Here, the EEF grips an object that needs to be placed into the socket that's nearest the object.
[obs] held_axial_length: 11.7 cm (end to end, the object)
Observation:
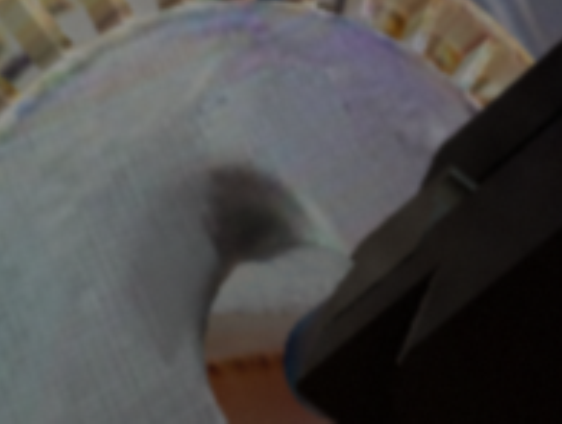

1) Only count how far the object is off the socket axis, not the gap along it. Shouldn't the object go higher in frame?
Yes

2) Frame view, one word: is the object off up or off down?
down

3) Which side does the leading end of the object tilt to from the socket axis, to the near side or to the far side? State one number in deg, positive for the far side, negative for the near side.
-2

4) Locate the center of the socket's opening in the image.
(303, 347)

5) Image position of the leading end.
(330, 364)

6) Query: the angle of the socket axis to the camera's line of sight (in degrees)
34 degrees

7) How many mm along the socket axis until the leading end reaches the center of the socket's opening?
3.2 mm

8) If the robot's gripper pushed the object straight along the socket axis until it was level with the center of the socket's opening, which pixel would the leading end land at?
(317, 373)
